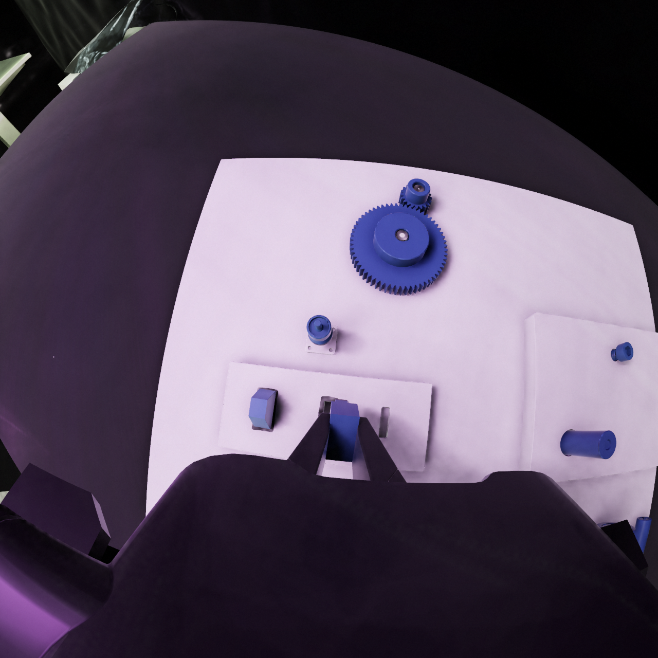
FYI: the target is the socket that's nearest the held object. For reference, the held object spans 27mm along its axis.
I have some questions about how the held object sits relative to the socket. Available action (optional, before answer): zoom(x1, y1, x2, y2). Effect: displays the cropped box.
zoom(280, 360, 380, 460)
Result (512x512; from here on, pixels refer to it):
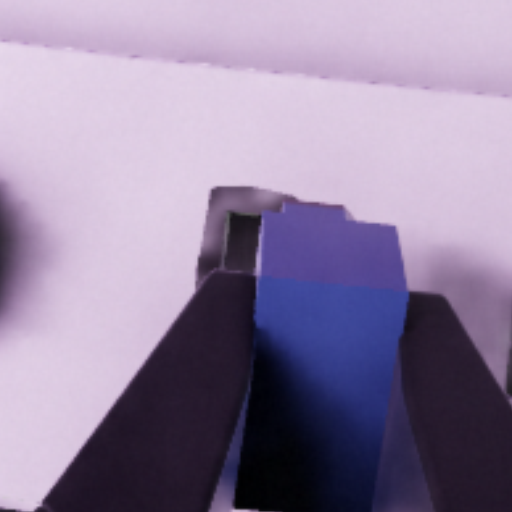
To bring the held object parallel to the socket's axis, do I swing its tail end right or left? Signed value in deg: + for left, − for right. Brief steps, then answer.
Leading end at (313, 284)
20 mm back along its center line: (316, 370)
If it were straight, that would be at (312, 286)
The difference has a component of 3.6 px right
At about 12.1 px/mm, that's 3.6 / 12.1 = 0.3 mm
Its tail end leans asin(0.3 / 20) = 1° that way, so its leading end points left
=> 1
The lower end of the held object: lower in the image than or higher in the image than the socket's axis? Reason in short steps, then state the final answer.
Leading end at (313, 284), socket at (261, 299)
Gap along the axis ≈ 18.7 mm
Pushed straight in, it lands at (313, 283)
Its miss has a component of 15.9 px toward the top of the picture
Scale that way ≈ 9.35 px/mm
Offset = 15.9 / 9.35 = 1.7 mm
=> Higher
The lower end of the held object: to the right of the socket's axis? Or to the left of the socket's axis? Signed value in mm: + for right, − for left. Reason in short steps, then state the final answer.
Leading end at (313, 284), socket at (261, 299)
Gap along the axis ≈ 18.7 mm
Pushed straight in, it lands at (313, 283)
Its miss has a component of 52.4 px right
Scale that way ≈ 9.51 px/mm
Offset = 52.4 / 9.51 = 5.5 mm
=> 5.5
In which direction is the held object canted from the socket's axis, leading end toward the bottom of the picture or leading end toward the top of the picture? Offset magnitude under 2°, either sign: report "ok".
Up
